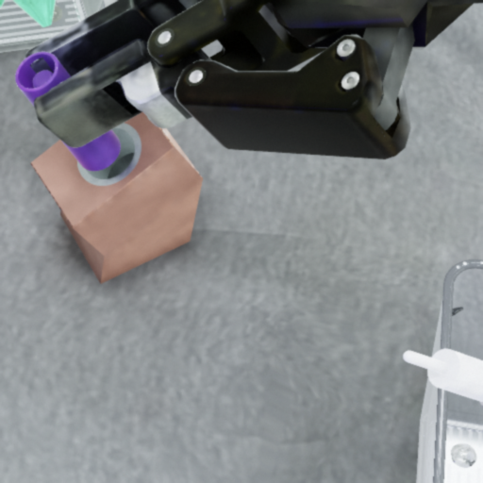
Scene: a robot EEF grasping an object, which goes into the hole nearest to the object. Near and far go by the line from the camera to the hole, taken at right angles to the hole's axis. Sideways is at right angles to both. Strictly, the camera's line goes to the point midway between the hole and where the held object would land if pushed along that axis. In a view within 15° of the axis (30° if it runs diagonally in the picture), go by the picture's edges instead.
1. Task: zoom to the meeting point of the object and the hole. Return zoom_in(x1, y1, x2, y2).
zoom_in(0, 40, 180, 220)
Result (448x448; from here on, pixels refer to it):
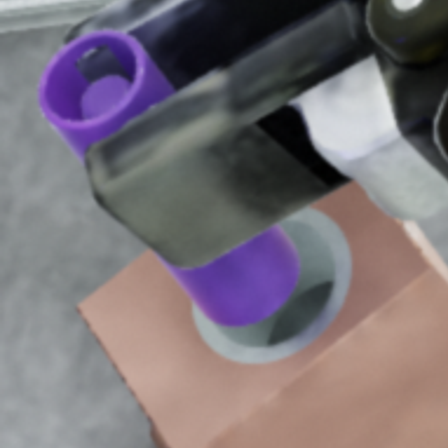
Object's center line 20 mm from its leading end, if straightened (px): (176, 206)
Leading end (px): (248, 278)
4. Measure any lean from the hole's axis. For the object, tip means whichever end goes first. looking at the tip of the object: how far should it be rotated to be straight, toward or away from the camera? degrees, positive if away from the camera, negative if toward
+3°
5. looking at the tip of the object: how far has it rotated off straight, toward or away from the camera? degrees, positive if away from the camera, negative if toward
-3°
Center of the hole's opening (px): (271, 283)
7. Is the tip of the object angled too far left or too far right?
Too far left
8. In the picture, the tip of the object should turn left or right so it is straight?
right
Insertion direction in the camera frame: [0.36, 0.39, 0.85]
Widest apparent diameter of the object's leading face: 114 px
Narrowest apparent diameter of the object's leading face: 86 px
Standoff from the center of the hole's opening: 5 mm
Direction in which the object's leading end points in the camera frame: [0.34, 0.47, 0.81]
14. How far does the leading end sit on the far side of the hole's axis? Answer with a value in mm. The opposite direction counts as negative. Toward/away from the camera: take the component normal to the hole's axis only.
-1
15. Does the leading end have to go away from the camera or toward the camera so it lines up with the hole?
Away
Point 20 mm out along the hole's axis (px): (200, 212)
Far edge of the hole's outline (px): (231, 243)
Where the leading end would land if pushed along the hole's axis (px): (266, 297)
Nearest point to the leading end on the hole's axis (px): (252, 264)
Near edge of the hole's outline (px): (311, 323)
